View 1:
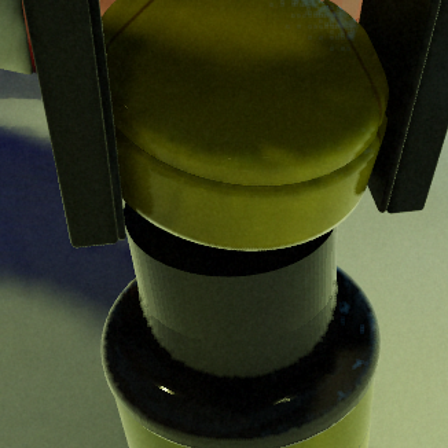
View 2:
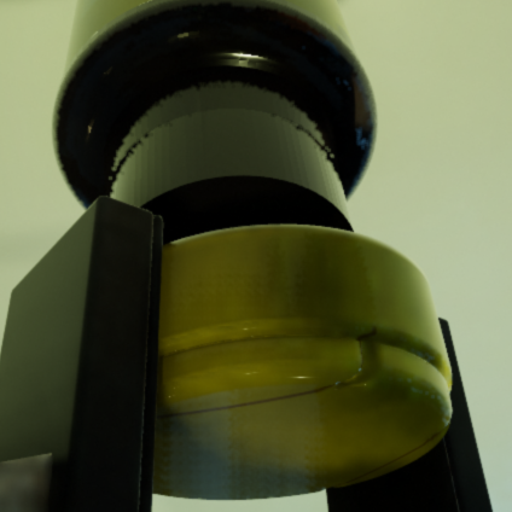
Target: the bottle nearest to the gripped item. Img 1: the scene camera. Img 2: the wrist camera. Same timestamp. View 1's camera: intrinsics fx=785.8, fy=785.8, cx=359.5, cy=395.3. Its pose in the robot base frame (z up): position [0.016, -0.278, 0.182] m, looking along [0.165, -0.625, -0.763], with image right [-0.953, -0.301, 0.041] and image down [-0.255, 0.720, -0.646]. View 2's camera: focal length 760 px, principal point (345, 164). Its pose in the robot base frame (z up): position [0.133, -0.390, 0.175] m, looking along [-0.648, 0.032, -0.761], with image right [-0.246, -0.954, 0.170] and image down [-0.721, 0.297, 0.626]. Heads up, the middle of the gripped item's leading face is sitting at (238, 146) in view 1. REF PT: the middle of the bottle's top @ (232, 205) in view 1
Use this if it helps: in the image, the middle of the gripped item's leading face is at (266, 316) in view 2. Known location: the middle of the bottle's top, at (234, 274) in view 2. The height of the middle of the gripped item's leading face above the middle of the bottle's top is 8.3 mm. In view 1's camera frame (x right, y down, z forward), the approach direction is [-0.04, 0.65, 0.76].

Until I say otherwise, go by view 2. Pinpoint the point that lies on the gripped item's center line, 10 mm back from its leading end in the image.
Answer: (270, 397)
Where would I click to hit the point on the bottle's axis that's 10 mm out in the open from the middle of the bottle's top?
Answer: (239, 335)
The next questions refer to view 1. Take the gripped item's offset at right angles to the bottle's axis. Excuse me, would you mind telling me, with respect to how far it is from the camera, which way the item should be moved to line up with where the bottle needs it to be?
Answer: Nearer the camera
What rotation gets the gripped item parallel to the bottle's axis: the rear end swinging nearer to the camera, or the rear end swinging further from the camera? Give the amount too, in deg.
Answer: 11° further
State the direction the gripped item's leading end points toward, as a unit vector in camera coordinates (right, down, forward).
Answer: [-0.19, 0.50, 0.85]
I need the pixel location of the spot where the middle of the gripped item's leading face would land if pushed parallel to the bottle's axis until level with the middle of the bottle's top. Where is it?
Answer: (242, 193)
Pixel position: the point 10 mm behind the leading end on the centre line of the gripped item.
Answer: (243, 91)
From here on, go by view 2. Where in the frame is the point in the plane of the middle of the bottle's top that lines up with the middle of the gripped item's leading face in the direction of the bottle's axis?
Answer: (261, 266)
